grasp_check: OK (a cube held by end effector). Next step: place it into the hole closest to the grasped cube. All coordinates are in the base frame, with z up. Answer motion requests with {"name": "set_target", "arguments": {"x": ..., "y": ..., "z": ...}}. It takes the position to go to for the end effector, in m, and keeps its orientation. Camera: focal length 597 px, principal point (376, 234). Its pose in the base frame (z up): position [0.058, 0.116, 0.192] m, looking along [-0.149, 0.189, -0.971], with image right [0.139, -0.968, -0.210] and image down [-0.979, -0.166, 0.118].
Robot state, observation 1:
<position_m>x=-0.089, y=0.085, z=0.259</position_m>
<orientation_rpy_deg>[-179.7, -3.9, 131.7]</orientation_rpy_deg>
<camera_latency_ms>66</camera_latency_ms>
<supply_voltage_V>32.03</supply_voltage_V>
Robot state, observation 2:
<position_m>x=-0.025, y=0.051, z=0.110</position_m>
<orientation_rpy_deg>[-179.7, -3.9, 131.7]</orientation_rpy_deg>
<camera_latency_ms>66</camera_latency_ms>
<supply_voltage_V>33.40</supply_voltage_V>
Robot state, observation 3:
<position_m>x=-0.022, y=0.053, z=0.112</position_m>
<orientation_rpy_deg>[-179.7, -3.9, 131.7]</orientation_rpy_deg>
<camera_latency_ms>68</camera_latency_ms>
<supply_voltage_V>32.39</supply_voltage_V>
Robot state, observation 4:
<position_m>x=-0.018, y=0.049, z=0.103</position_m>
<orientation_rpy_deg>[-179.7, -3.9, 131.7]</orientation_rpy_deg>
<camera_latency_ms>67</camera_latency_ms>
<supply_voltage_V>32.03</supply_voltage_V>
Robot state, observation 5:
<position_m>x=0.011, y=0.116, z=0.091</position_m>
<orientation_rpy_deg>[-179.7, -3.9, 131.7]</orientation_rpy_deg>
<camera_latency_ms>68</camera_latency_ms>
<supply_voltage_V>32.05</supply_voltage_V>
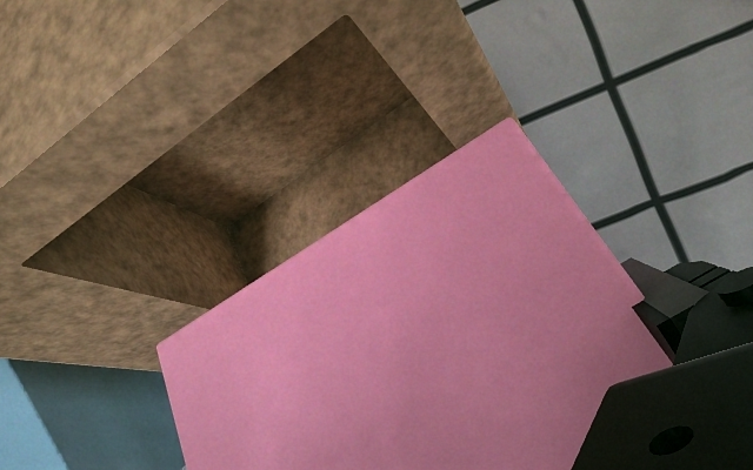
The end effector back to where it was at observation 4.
{"name": "set_target", "arguments": {"x": -0.018, "y": 0.049, "z": 0.103}}

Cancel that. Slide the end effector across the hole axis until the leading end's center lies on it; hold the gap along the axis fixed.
{"name": "set_target", "arguments": {"x": 0.009, "y": 0.128, "z": 0.104}}

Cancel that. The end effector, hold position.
{"name": "set_target", "arguments": {"x": 0.011, "y": 0.116, "z": 0.091}}
